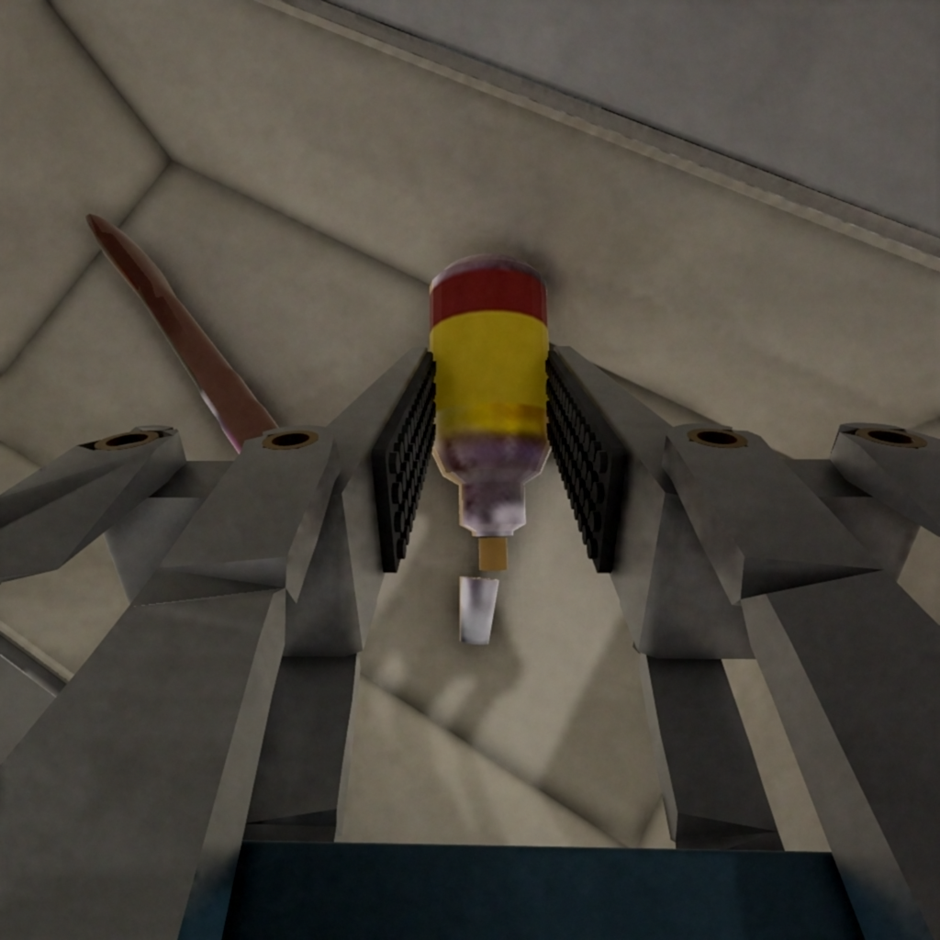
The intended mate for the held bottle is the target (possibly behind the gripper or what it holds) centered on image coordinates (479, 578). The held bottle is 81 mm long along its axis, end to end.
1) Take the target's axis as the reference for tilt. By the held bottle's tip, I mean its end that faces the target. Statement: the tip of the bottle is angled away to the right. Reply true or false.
true
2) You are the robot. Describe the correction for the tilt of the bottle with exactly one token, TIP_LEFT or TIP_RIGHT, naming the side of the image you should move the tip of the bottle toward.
TIP_LEFT
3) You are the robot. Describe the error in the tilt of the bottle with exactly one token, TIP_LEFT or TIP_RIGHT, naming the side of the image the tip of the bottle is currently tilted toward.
TIP_RIGHT
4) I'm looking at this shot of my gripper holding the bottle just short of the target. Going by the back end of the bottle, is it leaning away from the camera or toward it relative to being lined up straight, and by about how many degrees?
Toward the camera, 4°
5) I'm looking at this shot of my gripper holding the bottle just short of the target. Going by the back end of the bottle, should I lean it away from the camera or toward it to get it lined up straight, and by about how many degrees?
Away from the camera, 4°
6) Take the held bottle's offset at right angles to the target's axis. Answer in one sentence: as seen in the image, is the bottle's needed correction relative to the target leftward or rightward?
Its needed correction is leftward.
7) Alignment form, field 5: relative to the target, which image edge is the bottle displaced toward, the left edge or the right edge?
Right edge
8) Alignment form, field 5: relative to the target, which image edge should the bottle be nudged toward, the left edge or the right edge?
Left edge
